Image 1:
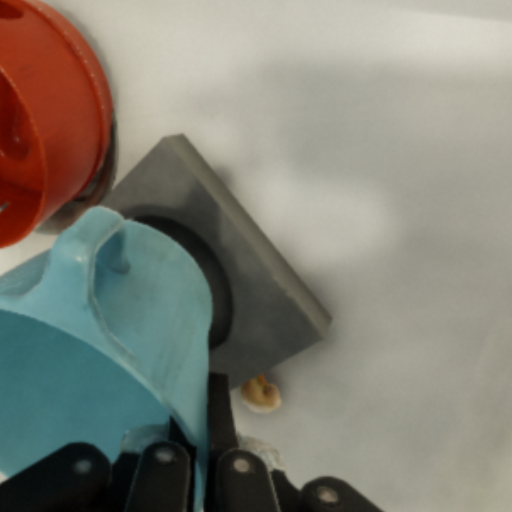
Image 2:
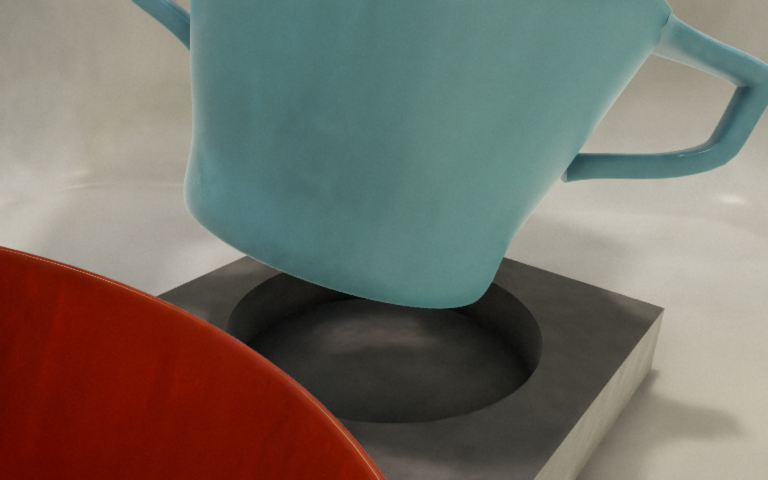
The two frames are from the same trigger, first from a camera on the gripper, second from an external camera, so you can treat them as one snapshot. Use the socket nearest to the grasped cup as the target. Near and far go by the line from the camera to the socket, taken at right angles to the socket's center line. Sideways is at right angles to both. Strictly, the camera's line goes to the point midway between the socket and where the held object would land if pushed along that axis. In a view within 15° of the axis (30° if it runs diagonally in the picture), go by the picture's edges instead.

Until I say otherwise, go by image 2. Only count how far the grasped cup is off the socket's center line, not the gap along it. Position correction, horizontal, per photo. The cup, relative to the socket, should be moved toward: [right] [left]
Right
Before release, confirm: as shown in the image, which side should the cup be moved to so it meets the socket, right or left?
Right
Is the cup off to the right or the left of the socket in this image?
The left
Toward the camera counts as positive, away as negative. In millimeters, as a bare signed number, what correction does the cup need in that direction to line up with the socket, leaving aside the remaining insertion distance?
-1.7
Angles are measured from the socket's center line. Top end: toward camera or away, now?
away
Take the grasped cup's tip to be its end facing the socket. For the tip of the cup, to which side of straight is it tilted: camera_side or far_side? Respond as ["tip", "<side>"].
["tip", "camera_side"]
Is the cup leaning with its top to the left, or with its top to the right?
Top to the right
